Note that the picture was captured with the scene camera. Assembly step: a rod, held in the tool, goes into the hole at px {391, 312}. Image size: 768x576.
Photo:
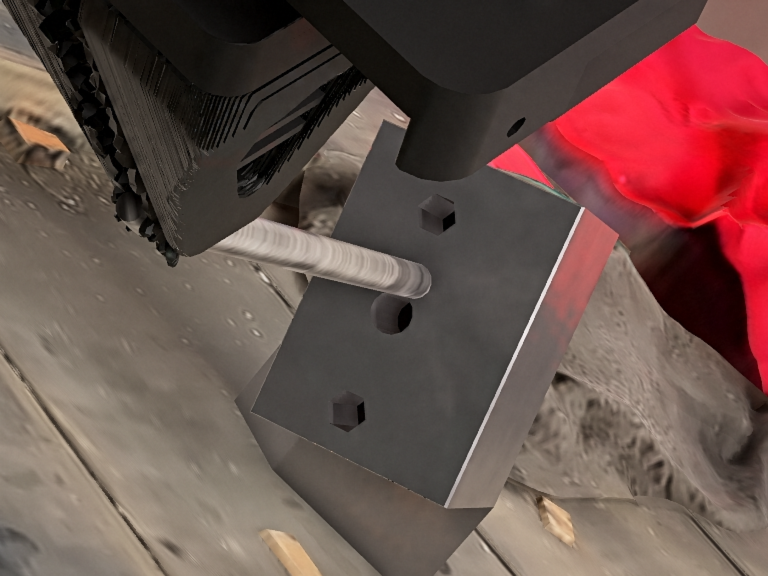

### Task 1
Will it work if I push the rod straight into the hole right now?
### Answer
No. Tilt the rod's rear end 2.7° right, pivoting on its leading end. Move the rod 5.0 mm left and 5.7 mm down in the image. Then guide it straight in.
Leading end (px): (414, 280)
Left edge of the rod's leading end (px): (397, 281)
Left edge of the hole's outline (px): (370, 313)
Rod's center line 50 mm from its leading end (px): (328, 258)
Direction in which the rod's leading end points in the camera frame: [0.30, 0.07, 0.95]
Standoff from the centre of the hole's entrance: 2.1 mm
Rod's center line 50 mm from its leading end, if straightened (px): (342, 251)
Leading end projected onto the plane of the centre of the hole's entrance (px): (416, 281)
